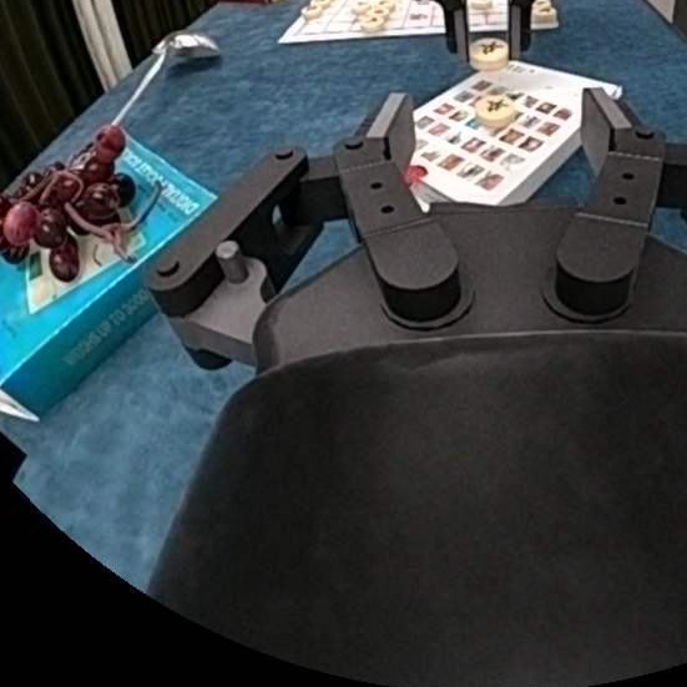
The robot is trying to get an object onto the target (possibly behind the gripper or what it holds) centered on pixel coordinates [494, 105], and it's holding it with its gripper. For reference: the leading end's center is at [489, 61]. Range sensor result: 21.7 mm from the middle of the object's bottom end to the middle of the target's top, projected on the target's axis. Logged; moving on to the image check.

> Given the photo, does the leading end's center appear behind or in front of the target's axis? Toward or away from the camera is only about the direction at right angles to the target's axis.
Behind

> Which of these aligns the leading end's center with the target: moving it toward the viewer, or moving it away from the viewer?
Toward

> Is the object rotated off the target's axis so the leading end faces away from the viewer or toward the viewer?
Away

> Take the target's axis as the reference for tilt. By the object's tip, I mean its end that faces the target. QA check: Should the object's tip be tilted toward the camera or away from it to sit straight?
The tip should be tilted 5° toward the camera.
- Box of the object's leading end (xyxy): [469, 51, 509, 72]
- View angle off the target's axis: 57°
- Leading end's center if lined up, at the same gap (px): [493, 74]
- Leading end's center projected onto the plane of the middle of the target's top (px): [490, 91]
